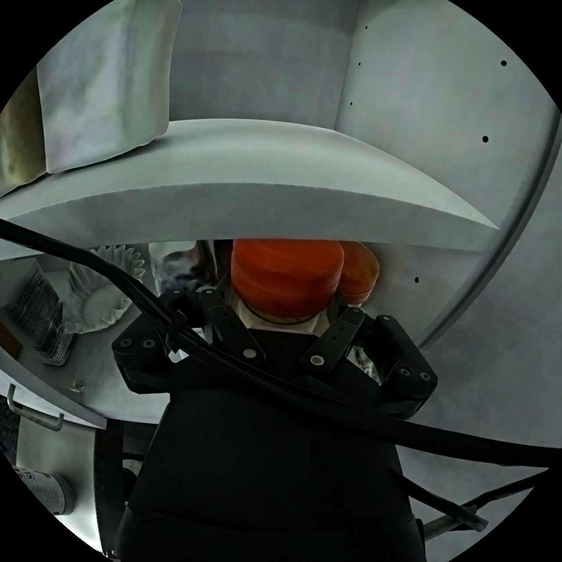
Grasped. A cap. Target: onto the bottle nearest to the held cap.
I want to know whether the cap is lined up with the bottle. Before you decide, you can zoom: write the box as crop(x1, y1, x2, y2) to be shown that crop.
crop(180, 210, 340, 370)
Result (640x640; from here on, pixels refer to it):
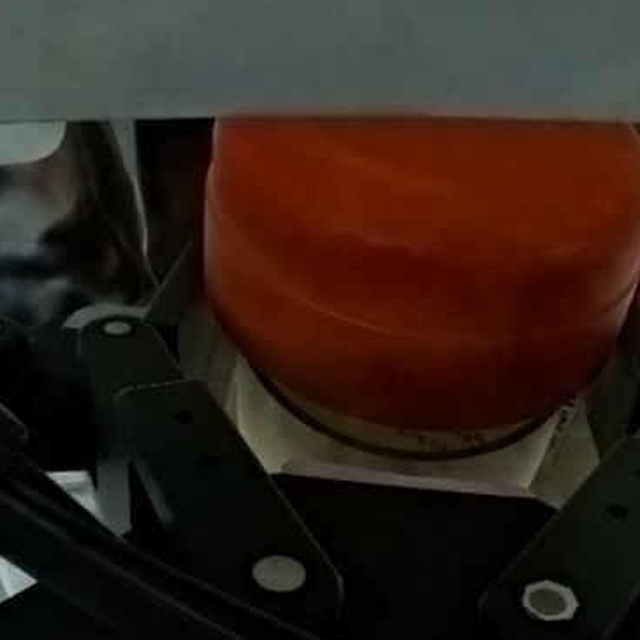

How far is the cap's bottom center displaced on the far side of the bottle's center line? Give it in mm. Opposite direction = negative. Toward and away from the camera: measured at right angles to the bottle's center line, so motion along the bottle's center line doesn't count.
-6.8

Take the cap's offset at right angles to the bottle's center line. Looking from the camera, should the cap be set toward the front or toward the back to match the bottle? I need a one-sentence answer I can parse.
It should be set toward the back.

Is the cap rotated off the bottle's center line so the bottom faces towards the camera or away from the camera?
towards

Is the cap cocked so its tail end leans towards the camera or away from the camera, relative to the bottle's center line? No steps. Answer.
away

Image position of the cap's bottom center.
(413, 278)

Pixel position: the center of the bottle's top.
(409, 315)

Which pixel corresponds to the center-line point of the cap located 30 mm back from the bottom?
(441, 129)

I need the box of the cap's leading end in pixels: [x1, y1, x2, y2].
[203, 169, 614, 433]

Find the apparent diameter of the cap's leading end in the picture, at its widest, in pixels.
416 px

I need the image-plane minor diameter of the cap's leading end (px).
255 px

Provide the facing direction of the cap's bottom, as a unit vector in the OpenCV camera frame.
[-0.14, 0.79, 0.60]

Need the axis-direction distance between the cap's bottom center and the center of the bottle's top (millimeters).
16.3 mm

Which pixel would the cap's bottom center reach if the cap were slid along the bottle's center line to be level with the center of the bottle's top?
(402, 339)

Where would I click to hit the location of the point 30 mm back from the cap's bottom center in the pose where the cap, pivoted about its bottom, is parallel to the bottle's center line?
(439, 140)

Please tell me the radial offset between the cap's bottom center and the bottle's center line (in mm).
6.9 mm
